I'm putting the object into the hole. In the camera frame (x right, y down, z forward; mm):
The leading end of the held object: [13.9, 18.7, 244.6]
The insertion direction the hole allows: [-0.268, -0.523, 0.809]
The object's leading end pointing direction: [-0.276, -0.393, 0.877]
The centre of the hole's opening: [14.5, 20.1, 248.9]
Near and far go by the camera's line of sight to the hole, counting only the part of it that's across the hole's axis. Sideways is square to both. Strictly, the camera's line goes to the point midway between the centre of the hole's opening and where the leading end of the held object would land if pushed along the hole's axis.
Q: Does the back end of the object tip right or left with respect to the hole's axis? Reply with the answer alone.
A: Right

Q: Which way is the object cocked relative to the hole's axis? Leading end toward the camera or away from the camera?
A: Away

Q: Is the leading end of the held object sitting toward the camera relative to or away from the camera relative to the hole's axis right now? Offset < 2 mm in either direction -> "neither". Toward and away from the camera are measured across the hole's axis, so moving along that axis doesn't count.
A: Toward
